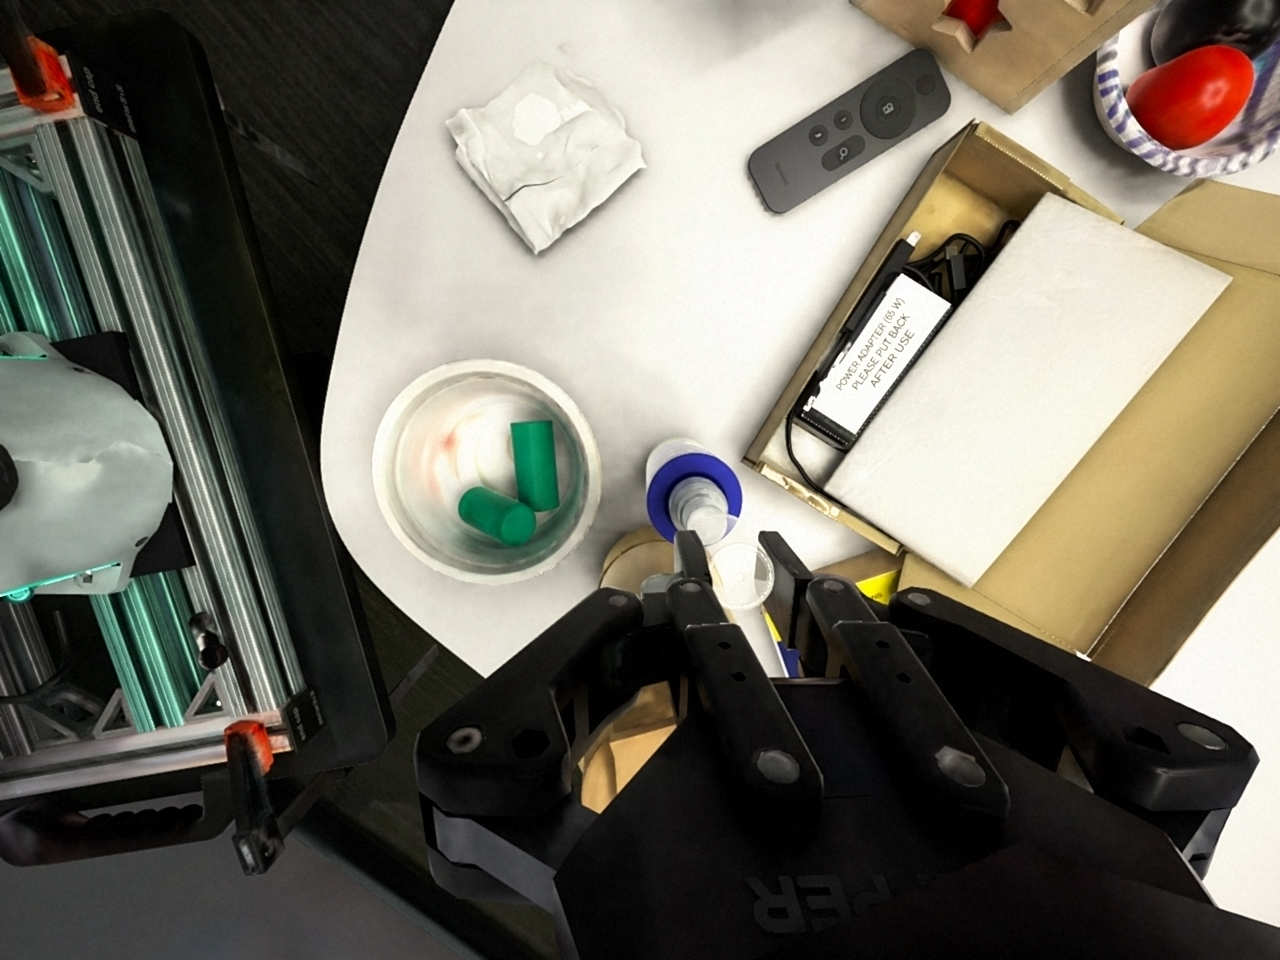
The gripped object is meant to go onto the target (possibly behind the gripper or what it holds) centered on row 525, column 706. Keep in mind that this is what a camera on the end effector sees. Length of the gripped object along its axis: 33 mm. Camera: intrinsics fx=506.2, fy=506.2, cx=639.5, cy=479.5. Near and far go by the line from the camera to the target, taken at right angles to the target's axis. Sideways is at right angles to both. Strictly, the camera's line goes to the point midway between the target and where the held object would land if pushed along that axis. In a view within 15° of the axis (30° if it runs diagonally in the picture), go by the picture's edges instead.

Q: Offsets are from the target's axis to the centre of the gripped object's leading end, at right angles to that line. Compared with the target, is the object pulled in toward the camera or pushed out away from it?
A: Pushed out

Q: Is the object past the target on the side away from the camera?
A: Yes

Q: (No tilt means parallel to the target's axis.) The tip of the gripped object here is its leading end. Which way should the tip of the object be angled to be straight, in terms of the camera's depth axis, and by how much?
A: Toward the camera, 2°

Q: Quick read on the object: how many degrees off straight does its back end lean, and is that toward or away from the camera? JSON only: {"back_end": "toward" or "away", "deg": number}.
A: {"back_end": "toward", "deg": 2}

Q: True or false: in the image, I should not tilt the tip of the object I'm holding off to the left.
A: True

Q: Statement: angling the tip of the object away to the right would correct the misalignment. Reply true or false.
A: true
